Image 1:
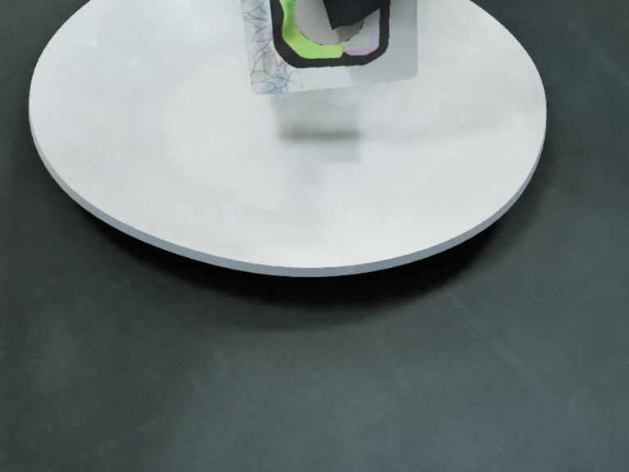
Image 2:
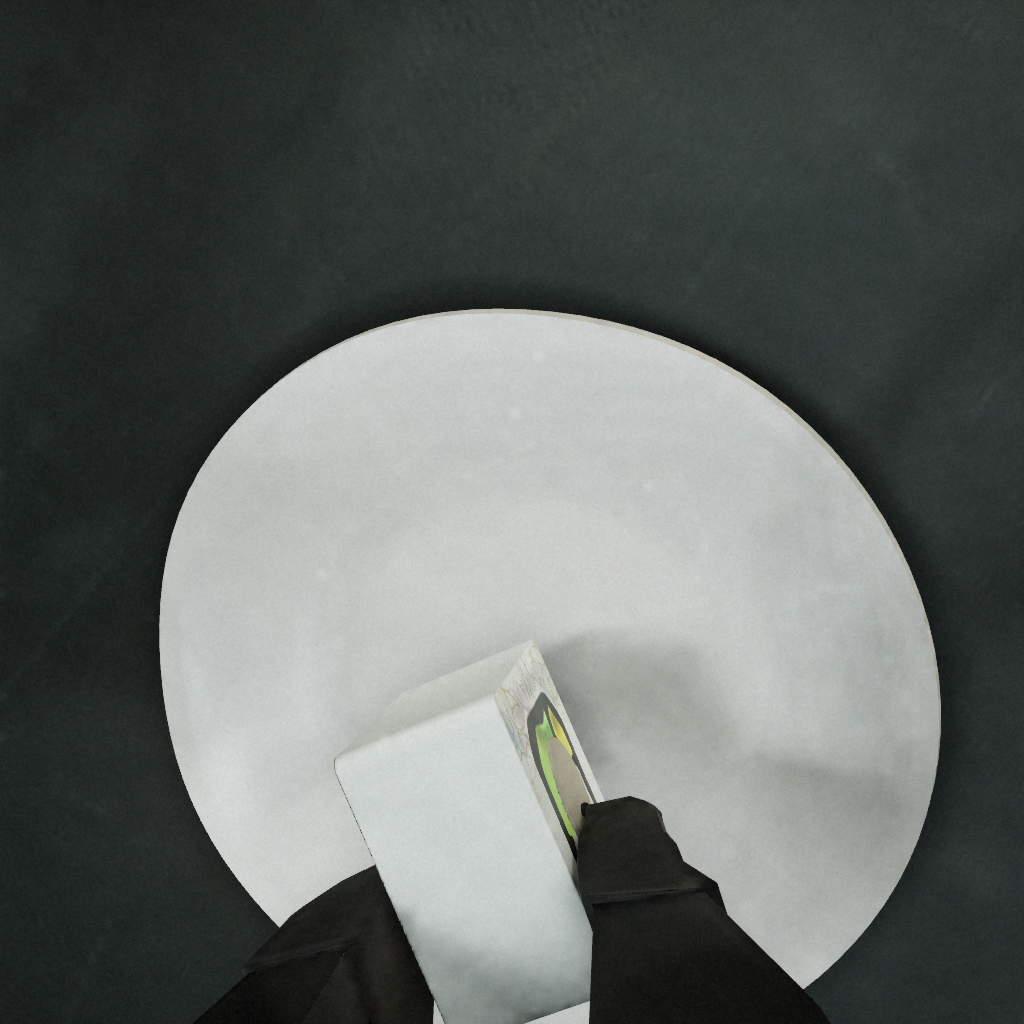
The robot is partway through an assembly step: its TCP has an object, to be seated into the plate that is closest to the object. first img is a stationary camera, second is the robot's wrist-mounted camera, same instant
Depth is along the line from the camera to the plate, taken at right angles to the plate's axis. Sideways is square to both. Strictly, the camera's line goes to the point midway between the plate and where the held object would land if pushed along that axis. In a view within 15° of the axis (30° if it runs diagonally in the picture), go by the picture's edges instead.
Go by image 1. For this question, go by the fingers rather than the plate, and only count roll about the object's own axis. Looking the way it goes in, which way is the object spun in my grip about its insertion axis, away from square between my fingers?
Counterclockwise
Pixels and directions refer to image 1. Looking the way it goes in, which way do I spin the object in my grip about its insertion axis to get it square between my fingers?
Clockwise
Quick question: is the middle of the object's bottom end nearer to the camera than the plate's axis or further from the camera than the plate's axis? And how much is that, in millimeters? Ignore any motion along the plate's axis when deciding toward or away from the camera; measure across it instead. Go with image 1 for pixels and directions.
0.4 mm nearer
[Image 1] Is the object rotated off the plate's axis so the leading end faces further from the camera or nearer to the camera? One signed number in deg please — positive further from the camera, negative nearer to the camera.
-8.4
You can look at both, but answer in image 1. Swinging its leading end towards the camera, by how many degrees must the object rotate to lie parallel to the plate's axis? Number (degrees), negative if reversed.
-8.4
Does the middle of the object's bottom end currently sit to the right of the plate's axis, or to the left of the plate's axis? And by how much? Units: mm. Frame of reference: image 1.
8.7 mm right
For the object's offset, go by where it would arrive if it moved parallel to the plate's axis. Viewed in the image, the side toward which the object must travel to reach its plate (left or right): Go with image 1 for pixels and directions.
Left
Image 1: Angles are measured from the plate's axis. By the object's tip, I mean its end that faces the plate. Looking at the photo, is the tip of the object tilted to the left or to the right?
To the right.
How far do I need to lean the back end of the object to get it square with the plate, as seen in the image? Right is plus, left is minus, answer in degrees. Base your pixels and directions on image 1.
7.7°
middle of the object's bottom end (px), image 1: (330, 66)
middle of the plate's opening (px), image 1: (292, 80)
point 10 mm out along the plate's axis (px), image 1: (294, 45)
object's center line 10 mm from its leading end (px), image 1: (327, 27)
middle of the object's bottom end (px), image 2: (519, 779)
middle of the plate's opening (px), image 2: (512, 711)
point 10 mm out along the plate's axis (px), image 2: (495, 739)
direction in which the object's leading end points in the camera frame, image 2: [0.15, -0.07, 0.99]
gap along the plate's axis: 5.3 mm
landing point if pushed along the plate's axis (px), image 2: (527, 763)
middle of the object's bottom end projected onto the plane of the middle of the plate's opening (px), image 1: (328, 84)
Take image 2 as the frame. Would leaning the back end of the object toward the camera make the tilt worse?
Yes
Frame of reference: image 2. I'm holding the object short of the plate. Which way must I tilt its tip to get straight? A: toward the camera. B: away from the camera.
A
